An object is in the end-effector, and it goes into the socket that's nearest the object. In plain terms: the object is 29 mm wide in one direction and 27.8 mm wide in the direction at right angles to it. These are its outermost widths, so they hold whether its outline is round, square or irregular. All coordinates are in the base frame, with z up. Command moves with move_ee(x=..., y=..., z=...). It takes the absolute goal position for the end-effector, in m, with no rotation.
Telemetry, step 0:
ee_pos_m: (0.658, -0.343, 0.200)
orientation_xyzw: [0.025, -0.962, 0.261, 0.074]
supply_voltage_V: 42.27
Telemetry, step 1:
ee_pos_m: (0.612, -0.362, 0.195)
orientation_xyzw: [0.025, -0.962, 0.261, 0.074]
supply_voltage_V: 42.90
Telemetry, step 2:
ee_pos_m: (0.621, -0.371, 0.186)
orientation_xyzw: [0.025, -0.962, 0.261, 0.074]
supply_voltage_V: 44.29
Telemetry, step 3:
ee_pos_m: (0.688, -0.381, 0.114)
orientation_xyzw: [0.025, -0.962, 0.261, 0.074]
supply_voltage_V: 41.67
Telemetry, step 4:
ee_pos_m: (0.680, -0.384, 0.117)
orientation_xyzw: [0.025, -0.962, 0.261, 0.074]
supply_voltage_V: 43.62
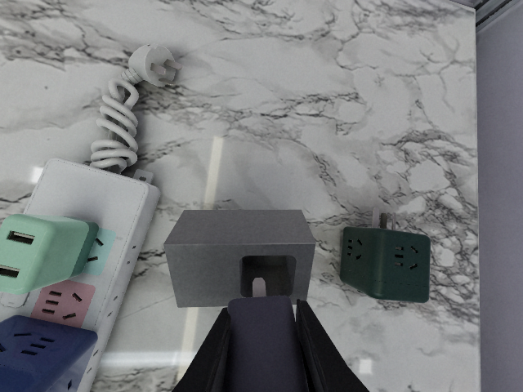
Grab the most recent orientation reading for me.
[0.025, -0.962, 0.261, 0.074]
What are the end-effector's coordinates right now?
(0.680, -0.384, 0.117)
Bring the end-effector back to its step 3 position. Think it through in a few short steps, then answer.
Now at (0.680, -0.384, 0.117)
Move by (0.008, 0.003, -0.003)
x: 0.680 + 0.008 = 0.688
y: -0.384 + 0.003 = -0.381
z: 0.117 - 0.003 = 0.114
Answer: move_ee(x=0.688, y=-0.381, z=0.114)
